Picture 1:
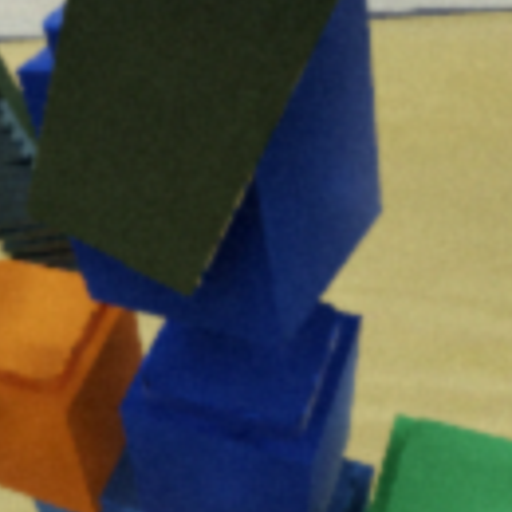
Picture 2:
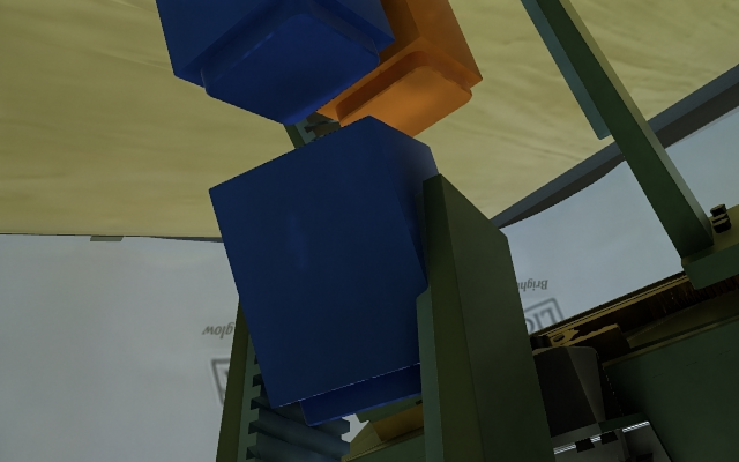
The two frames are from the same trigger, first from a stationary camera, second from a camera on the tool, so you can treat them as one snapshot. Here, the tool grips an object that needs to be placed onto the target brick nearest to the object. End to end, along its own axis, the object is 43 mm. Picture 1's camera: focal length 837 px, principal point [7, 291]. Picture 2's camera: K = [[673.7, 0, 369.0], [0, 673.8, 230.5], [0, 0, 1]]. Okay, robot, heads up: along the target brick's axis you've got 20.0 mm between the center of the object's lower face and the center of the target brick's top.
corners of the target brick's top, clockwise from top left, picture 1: [191, 271], [346, 303], [299, 430], [133, 383]
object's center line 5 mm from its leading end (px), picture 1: [227, 230]
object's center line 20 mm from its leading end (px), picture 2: [359, 267]
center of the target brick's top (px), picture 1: [240, 343]
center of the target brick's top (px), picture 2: [296, 77]
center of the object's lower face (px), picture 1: [233, 257]
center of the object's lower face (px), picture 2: [326, 165]
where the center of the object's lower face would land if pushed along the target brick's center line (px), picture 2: [298, 77]
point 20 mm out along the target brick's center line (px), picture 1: [236, 258]
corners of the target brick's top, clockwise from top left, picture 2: [197, 93], [302, 8], [387, 61], [291, 129]
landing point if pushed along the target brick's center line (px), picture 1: [237, 342]

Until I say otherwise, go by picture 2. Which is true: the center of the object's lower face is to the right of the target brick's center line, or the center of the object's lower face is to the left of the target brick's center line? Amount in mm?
0 mm
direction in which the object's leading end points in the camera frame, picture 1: [0.30, 0.77, 0.56]
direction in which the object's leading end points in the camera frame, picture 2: [-0.31, -0.94, 0.16]

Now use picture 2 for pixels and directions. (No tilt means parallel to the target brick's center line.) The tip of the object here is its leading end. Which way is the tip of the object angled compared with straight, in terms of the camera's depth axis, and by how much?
Toward the camera, 11°

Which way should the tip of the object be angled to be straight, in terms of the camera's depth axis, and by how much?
Away from the camera, 11°

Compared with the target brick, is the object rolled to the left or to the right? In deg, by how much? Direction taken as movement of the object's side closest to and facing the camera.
9° right

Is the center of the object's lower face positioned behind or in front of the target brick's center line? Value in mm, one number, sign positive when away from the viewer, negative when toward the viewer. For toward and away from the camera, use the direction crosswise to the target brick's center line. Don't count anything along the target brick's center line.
0
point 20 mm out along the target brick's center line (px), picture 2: [324, 165]
